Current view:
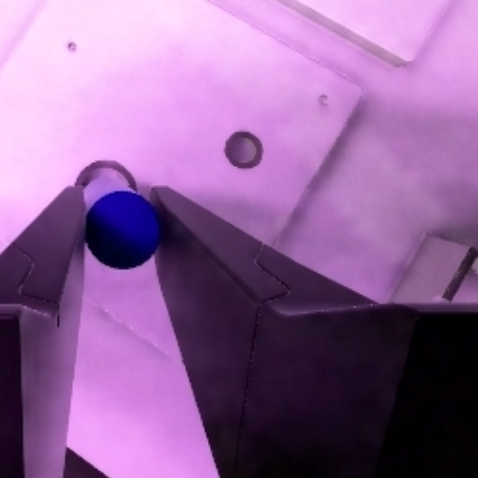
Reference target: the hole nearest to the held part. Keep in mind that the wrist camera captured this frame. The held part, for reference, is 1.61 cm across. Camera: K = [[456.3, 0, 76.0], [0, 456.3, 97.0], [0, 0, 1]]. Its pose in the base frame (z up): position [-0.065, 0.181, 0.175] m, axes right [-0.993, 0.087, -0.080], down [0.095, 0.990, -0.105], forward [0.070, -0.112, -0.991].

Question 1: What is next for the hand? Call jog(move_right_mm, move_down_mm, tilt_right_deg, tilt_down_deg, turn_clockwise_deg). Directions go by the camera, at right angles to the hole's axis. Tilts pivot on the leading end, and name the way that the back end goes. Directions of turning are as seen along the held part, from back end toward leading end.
jog(-0.6, -1.6, -5, 0, 0)

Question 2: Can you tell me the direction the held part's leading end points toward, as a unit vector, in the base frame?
[0.09, 0.00, -1.00]

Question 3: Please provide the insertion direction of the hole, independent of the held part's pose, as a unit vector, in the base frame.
[0.00, 0.00, -1.00]

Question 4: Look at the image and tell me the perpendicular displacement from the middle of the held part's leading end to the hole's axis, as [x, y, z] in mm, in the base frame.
[0.4, -1.6, 0.0]

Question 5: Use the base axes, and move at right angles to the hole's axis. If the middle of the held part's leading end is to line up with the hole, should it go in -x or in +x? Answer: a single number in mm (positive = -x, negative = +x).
0

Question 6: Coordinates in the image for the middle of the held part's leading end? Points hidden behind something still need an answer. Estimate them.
(106, 202)

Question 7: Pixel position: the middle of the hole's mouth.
(105, 192)

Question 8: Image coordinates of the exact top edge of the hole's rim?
(105, 167)

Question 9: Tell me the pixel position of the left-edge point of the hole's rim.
(80, 192)

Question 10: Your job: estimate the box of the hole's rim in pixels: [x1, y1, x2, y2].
[80, 167, 130, 218]

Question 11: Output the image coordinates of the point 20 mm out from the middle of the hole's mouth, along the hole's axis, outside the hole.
(104, 199)

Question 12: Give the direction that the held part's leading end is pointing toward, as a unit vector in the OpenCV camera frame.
[-0.01, 0.11, 0.99]

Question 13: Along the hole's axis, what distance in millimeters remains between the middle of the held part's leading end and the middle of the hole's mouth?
Can't tell exactly from nearly end-on: roughly 10 to 27 mm. A side view would help.

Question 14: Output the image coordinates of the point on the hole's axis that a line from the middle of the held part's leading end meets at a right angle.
(104, 197)

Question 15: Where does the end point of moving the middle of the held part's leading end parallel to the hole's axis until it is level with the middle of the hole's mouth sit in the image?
(106, 197)
